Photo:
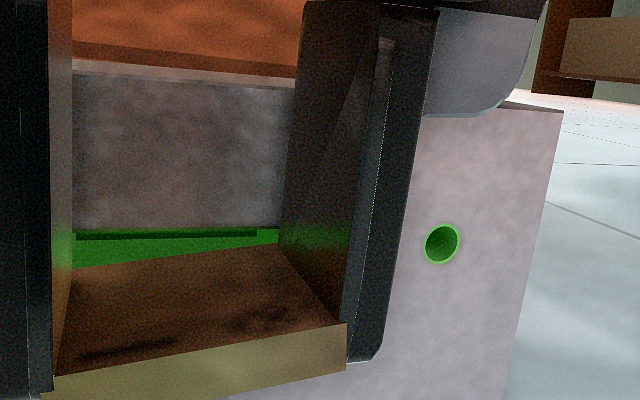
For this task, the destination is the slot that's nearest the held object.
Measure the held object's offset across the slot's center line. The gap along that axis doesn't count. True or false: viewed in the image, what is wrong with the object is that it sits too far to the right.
False
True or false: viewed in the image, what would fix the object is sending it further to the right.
True
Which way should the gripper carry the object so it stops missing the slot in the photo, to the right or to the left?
It should carry it to the right.
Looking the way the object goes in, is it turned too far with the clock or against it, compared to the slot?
Against it
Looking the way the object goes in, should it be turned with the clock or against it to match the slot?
With it
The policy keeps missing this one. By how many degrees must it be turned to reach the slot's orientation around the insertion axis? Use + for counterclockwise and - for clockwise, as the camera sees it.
-7°
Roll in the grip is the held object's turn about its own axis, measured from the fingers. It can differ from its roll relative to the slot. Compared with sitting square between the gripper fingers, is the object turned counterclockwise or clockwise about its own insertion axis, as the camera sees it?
Counterclockwise
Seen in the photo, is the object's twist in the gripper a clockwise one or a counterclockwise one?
It's a counterclockwise twist.
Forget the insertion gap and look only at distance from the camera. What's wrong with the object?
Too far from the camera.
